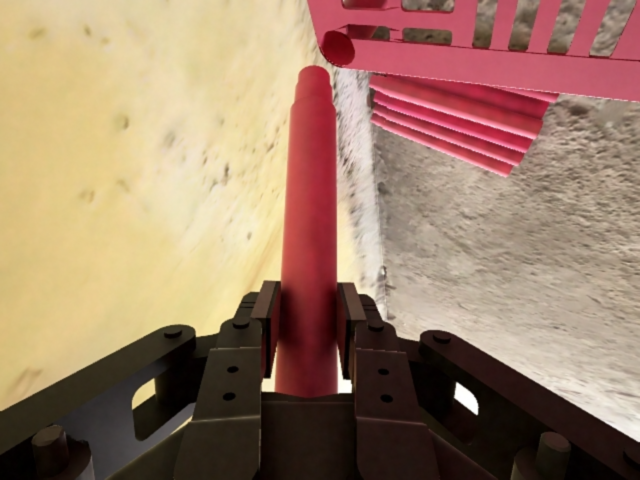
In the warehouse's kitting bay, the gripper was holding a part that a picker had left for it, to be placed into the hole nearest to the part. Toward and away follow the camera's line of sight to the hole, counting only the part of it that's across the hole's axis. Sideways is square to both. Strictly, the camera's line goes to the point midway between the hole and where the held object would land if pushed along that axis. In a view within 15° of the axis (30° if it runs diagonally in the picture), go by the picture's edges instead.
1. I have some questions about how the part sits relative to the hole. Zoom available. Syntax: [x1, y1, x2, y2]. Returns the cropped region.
[190, 0, 380, 190]
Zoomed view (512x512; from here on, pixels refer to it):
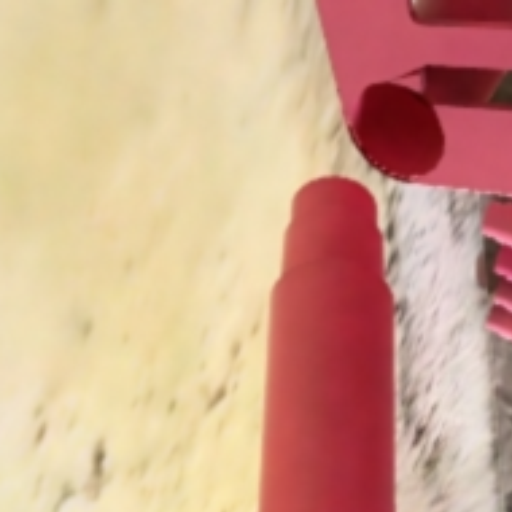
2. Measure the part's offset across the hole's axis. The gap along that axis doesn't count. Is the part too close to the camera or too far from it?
Too far
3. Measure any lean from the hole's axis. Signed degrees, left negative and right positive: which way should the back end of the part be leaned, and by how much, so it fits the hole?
-23°
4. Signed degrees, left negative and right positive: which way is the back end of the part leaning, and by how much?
+23°
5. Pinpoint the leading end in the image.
(334, 211)
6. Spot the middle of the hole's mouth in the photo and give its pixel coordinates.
(398, 130)
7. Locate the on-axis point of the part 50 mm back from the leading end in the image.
(329, 412)
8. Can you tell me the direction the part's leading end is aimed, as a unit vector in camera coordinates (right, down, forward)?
[0.01, -0.92, 0.39]
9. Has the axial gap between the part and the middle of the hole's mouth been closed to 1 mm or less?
No
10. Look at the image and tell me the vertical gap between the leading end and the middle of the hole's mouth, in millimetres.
21 mm
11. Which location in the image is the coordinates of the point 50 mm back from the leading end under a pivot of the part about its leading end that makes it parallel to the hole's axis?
(215, 386)
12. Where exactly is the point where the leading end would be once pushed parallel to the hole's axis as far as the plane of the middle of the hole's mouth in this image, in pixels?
(378, 146)
